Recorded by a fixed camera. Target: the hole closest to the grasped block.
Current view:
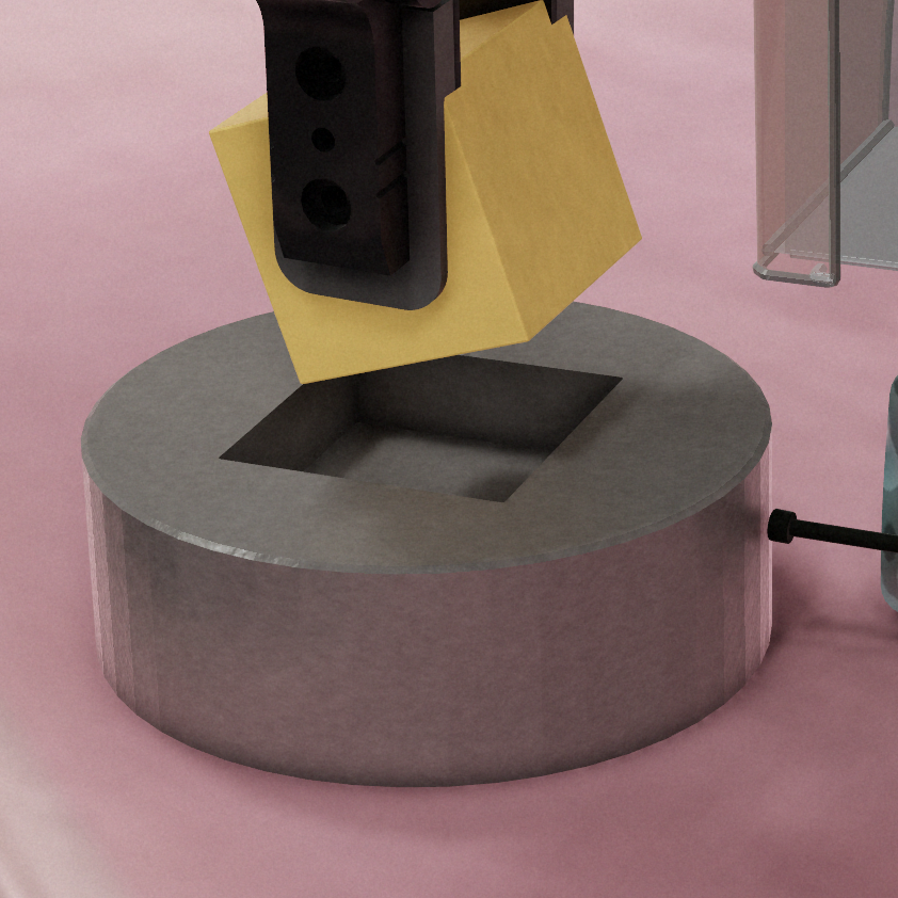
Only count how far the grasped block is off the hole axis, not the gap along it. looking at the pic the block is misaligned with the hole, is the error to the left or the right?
to the right
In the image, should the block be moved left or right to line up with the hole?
Left
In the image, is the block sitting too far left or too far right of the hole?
Right
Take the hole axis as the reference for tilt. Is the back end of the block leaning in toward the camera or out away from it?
away
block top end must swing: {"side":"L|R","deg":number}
{"side":"R","deg":17}
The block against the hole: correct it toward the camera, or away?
away
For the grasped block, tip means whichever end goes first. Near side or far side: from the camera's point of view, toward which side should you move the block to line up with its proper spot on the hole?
Far side
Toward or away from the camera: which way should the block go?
Away from the camera
